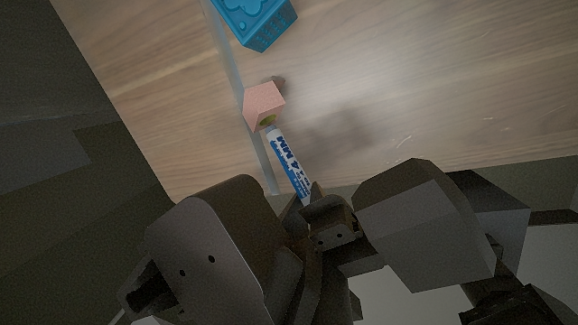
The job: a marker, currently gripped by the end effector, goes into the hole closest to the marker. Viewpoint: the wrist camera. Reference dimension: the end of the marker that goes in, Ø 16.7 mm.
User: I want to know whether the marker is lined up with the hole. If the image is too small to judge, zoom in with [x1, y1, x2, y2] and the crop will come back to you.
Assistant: [230, 100, 330, 200]
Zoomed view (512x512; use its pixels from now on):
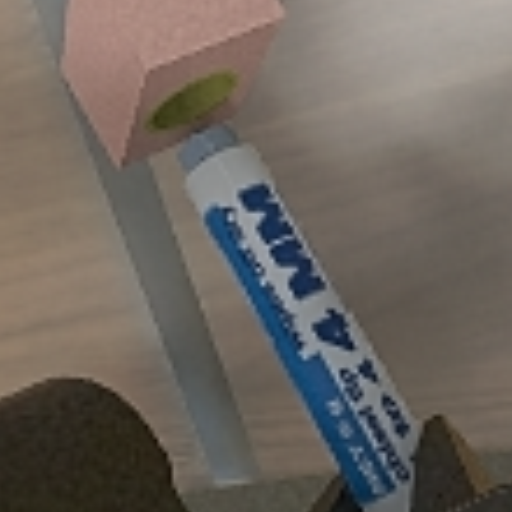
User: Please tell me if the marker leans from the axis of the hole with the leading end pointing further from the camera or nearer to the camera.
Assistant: Further
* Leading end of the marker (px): (197, 128)
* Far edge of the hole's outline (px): (199, 115)
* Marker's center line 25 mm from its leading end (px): (254, 228)
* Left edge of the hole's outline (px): (152, 126)
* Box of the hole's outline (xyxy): [151, 75, 232, 128]
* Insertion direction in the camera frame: [-0.50, -0.86, 0.07]
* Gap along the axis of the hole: 1.5 mm
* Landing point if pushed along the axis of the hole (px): (194, 122)
